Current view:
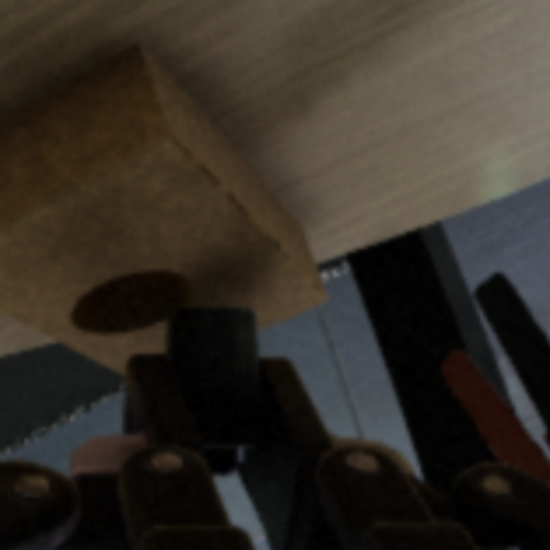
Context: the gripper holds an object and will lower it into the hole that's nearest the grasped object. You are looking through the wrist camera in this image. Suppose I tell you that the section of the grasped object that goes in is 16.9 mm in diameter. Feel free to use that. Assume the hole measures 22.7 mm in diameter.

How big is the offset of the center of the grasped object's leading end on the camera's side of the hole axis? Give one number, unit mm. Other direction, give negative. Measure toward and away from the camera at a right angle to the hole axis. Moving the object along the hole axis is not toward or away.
1

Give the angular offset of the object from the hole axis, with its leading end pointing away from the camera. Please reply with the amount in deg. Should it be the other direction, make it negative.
-21

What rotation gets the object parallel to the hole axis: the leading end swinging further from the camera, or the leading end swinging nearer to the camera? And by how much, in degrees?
21° further

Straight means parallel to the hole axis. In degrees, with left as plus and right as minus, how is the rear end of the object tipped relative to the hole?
+17°

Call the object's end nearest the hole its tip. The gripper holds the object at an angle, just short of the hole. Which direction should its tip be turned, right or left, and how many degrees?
Left, 17 degrees
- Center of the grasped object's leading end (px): [211, 310]
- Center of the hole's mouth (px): [132, 304]
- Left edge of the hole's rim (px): [71, 322]
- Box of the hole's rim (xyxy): [71, 270, 193, 334]
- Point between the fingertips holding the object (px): [205, 406]
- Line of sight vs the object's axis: 86°
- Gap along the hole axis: 6 mm
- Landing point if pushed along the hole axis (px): [202, 279]
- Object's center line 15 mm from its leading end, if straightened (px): [235, 387]
